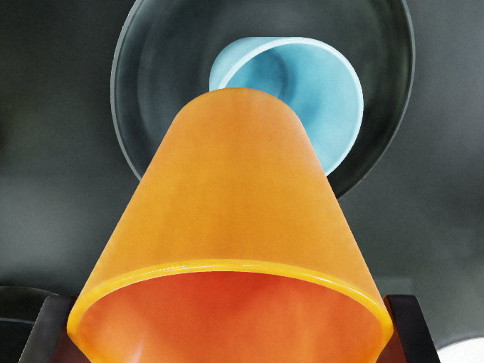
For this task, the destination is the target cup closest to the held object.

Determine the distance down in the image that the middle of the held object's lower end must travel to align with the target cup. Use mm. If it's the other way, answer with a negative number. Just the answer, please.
3.7

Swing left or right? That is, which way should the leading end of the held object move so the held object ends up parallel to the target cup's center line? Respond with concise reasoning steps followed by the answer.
Leading end at (237, 148)
50 mm back along its center line: (234, 246)
If it were straight, that would be at (271, 216)
The difference has a component of 34.6 px left
At about 3.25 px/mm, that's 34.6 / 3.25 = 10.6 mm
Its rear end leans asin(10.6 / 50) = 12° that way, so its leading end points right
=> Left

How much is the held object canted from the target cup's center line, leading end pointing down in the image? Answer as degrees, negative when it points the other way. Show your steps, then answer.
Leading end at (237, 148)
50 mm back along its center line: (234, 246)
If it were straight, that would be at (271, 216)
The difference has a component of 31.0 px down in the image
At about 2.66 px/mm, that's 31.0 / 2.66 = 11.7 mm
Its rear end leans asin(11.7 / 50) = 14° that way, so its leading end points up in the image
=> -14

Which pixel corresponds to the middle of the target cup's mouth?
(288, 125)

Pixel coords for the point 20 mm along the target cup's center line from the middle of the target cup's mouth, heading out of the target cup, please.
(302, 141)

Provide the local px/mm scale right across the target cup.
2.0

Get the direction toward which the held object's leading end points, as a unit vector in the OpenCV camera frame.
[0.01, -0.73, 0.68]

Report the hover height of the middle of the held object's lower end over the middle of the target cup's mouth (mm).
29.3

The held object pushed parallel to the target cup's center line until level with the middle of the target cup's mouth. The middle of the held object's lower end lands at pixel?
(224, 122)
